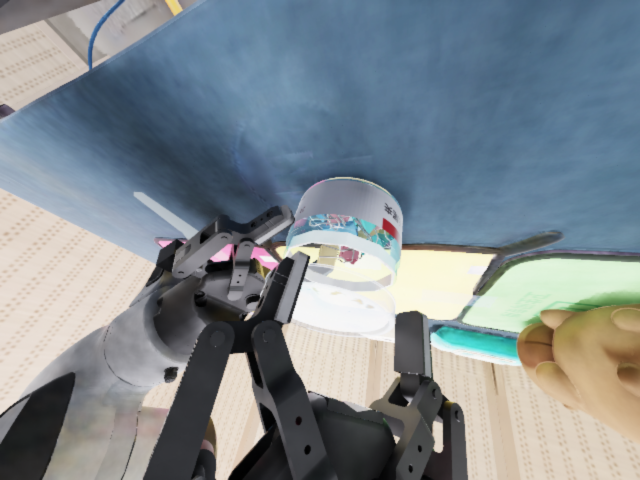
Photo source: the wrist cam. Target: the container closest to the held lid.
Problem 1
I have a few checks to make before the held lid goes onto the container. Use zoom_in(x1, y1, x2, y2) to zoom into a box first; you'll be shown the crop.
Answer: zoom_in(240, 150, 480, 390)
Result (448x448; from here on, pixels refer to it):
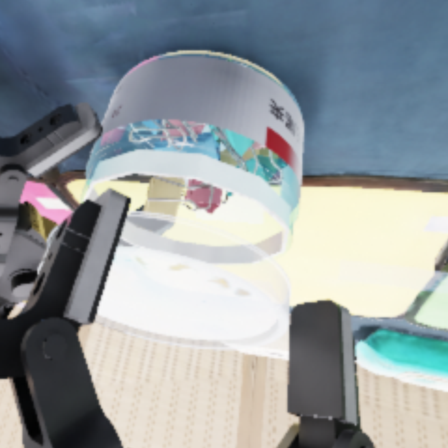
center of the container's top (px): (182, 227)
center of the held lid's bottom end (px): (163, 277)
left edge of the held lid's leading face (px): (48, 252)
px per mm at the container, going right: 2.2
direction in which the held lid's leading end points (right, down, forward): [0.20, -0.77, 0.61]
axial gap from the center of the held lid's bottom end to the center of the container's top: 24.9 mm
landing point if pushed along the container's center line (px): (174, 224)
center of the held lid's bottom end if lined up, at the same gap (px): (171, 280)

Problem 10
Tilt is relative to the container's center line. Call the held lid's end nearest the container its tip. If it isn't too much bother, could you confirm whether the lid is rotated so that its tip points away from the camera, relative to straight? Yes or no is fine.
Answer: Yes

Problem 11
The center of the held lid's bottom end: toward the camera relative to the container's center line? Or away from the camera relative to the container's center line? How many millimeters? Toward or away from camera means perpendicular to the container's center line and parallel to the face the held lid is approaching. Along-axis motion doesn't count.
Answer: Can't tell exactly from this view: probably between 3.0 mm toward and 7.0 mm away. I'd look again from closer, or from another side.

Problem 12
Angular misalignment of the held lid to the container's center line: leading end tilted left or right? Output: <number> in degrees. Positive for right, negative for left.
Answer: -1.6
